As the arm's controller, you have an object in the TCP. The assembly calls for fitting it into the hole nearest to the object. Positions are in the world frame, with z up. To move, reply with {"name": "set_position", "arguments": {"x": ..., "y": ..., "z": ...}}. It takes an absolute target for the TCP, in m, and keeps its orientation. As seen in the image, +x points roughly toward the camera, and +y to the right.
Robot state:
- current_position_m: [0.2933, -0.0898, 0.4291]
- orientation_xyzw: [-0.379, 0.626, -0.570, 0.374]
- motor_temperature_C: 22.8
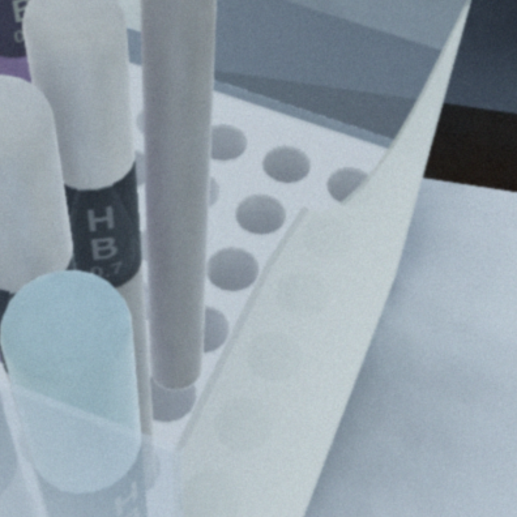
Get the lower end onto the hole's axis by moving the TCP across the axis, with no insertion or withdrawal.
{"name": "set_position", "arguments": {"x": 0.2957, "y": -0.0913, "z": 0.4291}}
